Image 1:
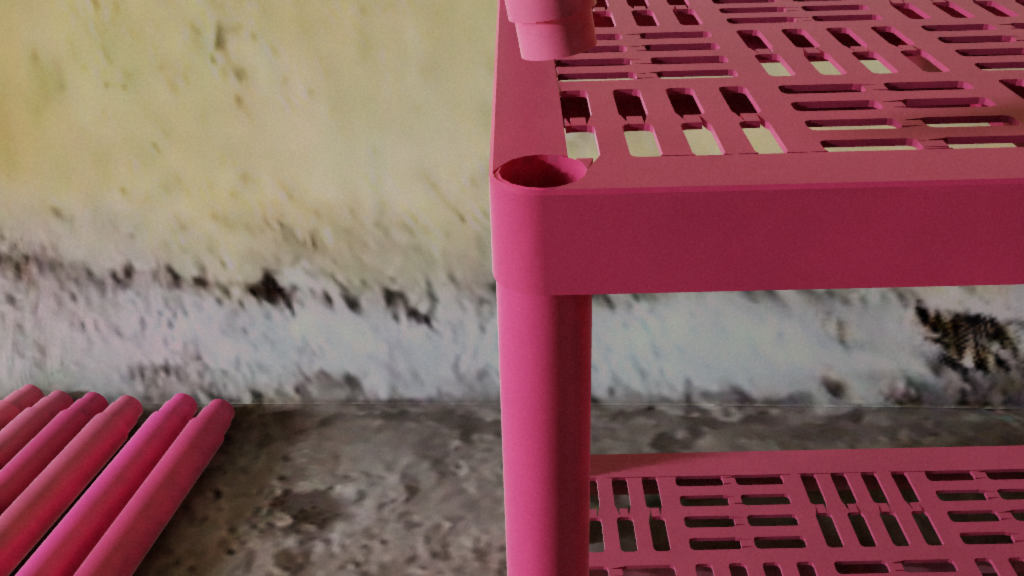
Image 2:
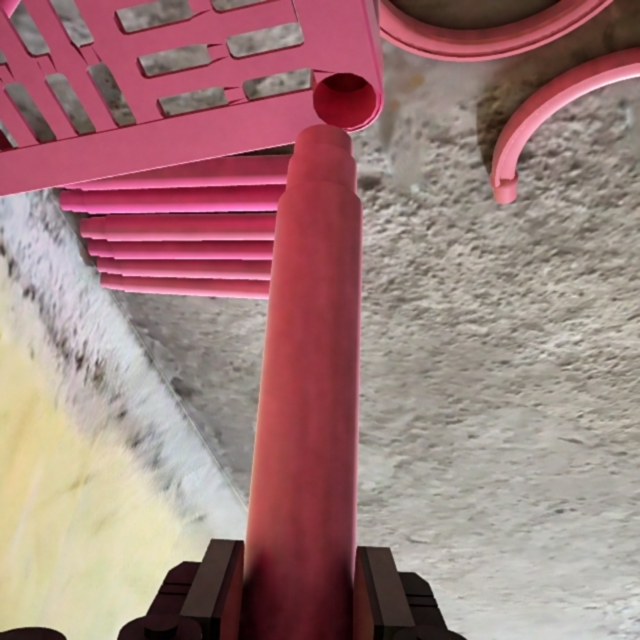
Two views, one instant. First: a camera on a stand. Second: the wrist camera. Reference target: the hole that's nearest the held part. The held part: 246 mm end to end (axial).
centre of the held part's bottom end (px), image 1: (559, 49)
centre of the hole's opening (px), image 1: (542, 171)
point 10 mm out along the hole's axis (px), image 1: (542, 132)
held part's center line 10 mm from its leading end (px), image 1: (551, 6)
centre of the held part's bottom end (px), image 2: (324, 145)
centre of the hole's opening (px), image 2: (344, 101)
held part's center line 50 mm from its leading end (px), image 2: (316, 283)
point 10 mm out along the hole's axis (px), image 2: (343, 118)
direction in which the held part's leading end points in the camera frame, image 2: [0.05, -0.87, 0.49]
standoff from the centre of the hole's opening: 28.5 mm
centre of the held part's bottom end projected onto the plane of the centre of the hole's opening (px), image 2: (327, 92)
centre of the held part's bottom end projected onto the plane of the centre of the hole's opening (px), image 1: (559, 163)
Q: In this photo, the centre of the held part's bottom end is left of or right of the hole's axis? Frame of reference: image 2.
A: left
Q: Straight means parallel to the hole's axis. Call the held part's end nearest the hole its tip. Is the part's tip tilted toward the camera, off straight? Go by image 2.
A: Yes.
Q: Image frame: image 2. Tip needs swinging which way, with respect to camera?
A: Away from the camera.
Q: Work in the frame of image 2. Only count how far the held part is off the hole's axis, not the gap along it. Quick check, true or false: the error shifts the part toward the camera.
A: True
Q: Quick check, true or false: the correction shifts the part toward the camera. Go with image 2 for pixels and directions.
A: False
